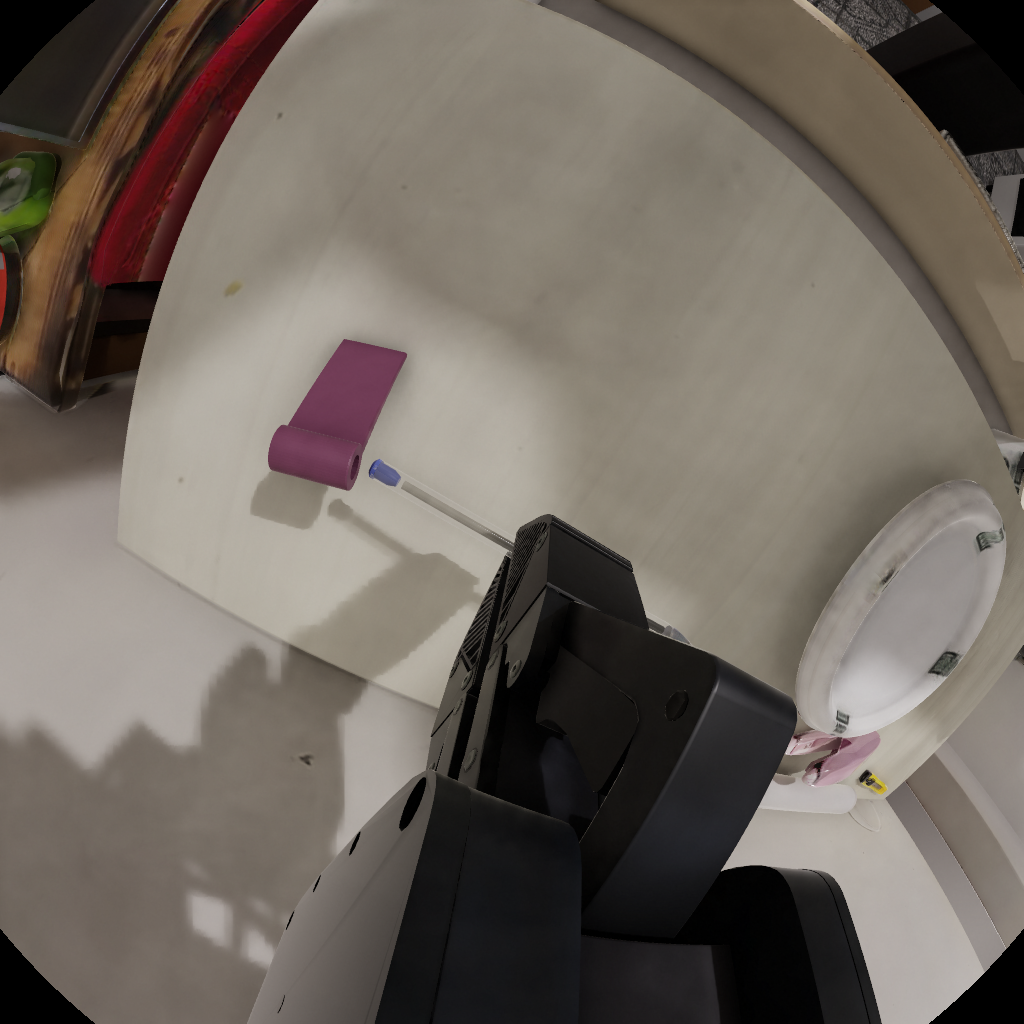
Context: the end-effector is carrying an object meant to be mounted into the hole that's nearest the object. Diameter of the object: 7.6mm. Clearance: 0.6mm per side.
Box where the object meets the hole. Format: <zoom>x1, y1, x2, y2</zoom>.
<zoom>330, 400, 460, 530</zoom>
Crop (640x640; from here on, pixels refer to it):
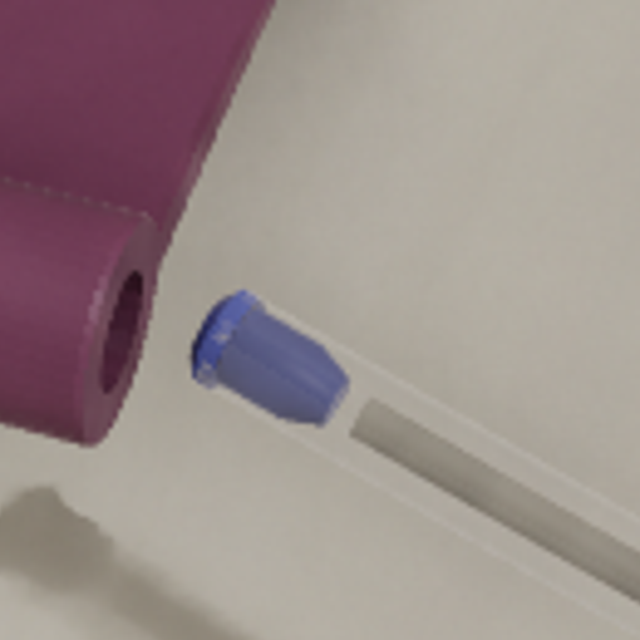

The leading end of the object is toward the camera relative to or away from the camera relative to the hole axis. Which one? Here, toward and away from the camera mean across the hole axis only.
away

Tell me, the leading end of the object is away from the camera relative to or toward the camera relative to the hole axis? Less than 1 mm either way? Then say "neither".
away

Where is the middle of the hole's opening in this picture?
(121, 331)

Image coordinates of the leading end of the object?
(208, 327)

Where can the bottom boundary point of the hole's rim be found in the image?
(105, 394)

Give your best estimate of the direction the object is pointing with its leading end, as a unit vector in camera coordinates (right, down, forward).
[-0.86, -0.50, -0.10]

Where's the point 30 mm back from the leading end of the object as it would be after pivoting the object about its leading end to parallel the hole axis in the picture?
(607, 431)

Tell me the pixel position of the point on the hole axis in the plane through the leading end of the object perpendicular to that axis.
(183, 347)

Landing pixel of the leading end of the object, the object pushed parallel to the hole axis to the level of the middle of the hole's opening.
(149, 312)
